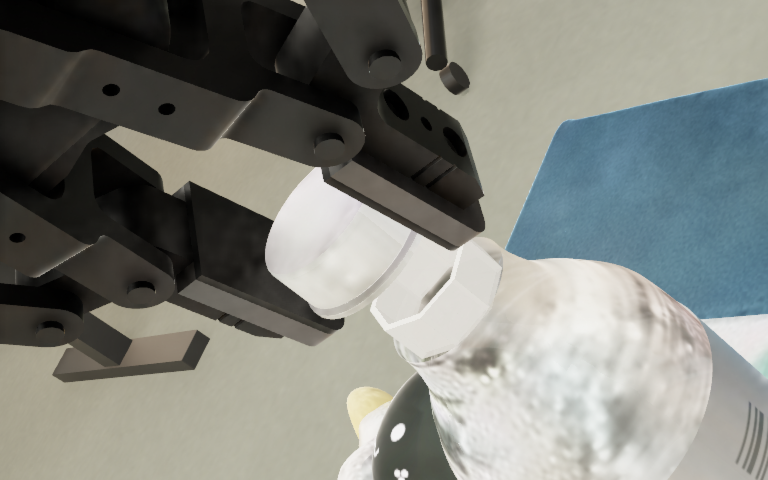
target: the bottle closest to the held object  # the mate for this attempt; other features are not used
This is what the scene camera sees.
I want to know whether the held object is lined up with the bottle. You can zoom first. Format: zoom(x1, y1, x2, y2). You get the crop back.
zoom(210, 150, 520, 460)
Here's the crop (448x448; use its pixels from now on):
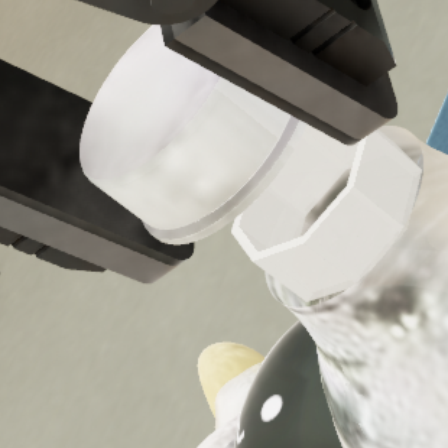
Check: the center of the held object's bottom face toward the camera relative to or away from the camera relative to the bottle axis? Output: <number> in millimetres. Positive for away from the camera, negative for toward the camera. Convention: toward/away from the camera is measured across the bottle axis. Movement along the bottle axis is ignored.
-3
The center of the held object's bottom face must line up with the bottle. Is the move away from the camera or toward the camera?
Away
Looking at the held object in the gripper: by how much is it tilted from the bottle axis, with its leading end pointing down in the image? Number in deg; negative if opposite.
+1
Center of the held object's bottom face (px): (230,144)
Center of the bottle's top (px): (298,180)
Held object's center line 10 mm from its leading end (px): (176,101)
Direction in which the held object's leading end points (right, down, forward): [0.69, 0.56, 0.46]
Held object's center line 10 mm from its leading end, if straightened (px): (175,102)
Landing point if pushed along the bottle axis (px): (300,198)
